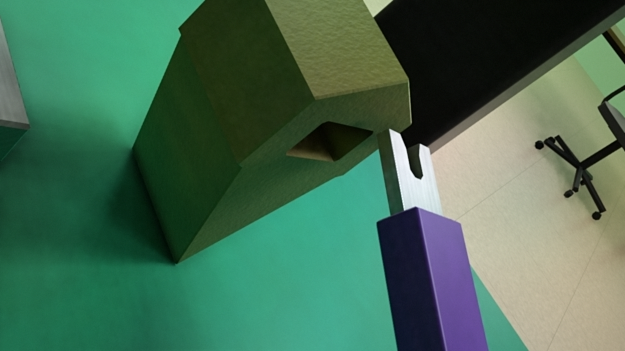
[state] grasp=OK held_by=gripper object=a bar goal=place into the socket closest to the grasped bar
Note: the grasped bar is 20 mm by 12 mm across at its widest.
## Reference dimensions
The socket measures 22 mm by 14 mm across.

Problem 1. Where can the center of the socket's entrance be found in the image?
(331, 142)
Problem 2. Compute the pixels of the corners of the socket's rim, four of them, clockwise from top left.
(283, 154), (325, 120), (376, 131), (335, 162)
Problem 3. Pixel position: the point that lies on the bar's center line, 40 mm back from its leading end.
(434, 300)
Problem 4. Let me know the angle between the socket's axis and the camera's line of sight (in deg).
67°
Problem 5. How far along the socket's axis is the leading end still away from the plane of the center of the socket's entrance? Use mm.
6 mm
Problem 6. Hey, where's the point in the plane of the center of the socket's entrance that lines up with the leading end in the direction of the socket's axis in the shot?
(392, 121)
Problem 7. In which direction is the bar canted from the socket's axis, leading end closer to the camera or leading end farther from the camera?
farther
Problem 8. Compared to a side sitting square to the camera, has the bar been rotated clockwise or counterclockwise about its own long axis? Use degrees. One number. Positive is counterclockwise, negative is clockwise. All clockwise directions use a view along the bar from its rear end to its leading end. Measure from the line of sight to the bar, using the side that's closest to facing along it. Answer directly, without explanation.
29
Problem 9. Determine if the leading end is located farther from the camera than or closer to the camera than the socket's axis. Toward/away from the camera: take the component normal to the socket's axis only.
farther
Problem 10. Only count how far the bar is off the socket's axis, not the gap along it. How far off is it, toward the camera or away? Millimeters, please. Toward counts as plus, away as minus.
-7 mm
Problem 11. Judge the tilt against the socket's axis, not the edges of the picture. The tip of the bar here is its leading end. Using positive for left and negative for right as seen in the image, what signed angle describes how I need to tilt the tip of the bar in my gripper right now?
16°
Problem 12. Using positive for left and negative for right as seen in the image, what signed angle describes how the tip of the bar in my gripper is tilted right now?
-16°
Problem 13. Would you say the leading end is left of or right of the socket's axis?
right
